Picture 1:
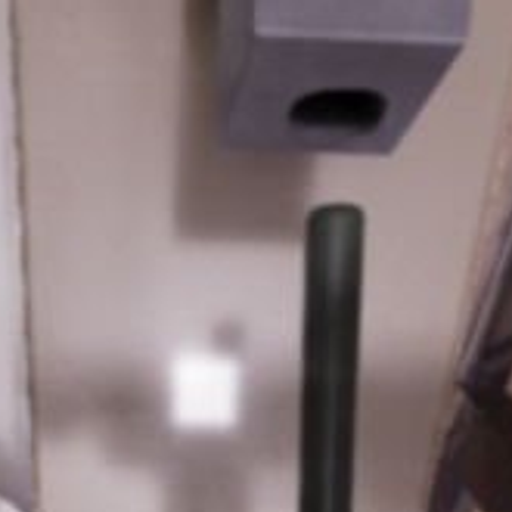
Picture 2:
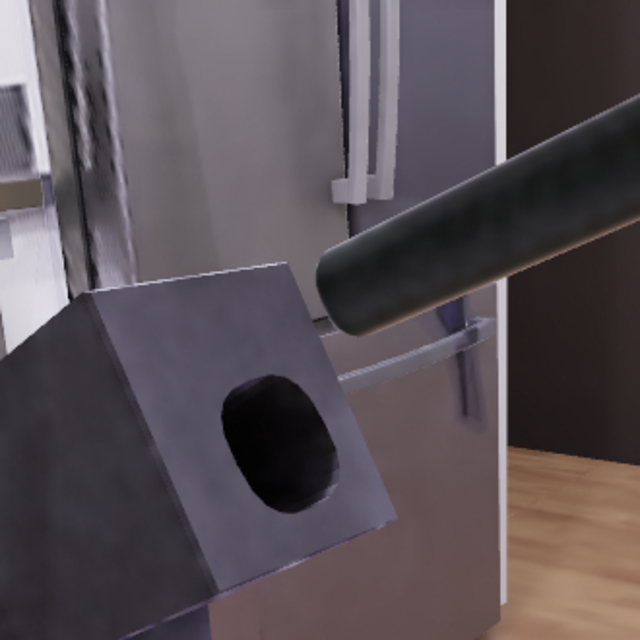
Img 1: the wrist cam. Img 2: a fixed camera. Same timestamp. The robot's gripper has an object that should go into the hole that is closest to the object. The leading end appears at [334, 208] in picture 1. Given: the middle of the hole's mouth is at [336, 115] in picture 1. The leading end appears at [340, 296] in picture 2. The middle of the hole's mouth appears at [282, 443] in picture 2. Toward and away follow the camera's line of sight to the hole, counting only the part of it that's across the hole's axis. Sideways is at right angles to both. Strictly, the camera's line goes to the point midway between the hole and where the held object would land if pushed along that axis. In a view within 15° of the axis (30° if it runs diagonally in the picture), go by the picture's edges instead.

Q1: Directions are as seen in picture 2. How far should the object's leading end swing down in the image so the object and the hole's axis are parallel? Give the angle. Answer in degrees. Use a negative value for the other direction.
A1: 6.5
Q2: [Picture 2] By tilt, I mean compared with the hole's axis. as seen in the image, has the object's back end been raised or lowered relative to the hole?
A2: it's been lowered.
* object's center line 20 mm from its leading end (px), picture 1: [329, 376]
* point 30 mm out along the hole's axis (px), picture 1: [326, 353]
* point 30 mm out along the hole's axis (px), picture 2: [533, 303]
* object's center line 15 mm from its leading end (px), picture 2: [485, 229]
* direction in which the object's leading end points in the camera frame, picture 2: [-0.73, 0.20, 0.66]
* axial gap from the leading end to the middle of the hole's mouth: 15 mm
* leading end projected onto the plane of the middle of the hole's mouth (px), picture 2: [234, 365]
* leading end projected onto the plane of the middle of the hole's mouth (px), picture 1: [339, 81]
